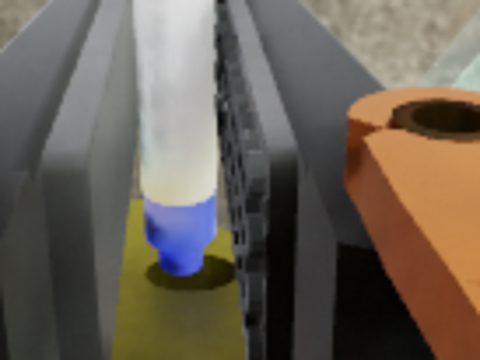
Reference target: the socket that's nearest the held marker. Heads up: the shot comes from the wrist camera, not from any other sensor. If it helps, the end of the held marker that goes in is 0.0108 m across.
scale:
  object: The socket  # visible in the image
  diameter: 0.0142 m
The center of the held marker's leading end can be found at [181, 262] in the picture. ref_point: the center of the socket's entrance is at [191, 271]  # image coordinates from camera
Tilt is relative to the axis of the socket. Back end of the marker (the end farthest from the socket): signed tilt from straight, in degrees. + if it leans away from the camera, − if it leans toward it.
-12°
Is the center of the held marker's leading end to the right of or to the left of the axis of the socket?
left
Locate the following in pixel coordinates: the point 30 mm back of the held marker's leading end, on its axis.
[176, 80]
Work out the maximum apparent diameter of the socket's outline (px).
93 px
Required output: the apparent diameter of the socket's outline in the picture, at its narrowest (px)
37 px
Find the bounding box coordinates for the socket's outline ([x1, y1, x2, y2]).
[145, 254, 238, 291]
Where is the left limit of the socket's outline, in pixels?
[144, 273]
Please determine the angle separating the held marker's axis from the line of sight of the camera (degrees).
56°
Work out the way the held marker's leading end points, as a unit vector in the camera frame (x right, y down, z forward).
[0.01, 0.91, 0.40]
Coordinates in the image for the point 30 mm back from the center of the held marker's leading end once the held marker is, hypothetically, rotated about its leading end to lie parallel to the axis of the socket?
[175, 68]
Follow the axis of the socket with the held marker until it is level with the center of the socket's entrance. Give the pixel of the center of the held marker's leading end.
[181, 271]
